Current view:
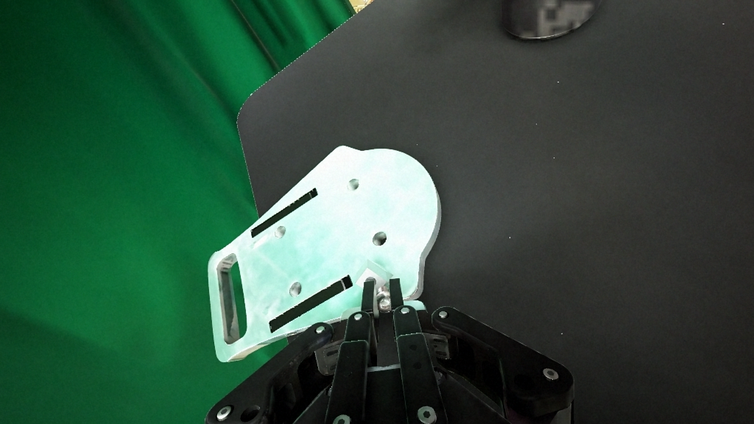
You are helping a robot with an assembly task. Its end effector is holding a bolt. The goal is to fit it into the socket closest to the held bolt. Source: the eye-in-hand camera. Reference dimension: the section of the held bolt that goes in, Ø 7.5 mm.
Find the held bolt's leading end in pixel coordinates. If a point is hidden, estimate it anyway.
(383, 291)
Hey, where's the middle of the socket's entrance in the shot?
(370, 282)
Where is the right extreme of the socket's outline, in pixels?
(376, 281)
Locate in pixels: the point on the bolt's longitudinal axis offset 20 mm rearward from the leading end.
(384, 302)
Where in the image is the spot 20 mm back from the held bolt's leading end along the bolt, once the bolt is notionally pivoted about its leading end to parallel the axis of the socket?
(385, 304)
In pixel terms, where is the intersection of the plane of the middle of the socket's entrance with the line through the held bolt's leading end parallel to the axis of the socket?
(383, 290)
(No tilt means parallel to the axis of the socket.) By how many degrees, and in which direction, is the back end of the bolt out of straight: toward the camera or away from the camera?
6°, toward the camera
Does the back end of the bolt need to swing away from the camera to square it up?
Yes
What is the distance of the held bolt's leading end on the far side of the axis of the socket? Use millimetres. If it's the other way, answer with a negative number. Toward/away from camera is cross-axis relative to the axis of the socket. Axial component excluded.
7.4
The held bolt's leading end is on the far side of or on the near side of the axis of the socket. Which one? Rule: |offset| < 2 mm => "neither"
Far side
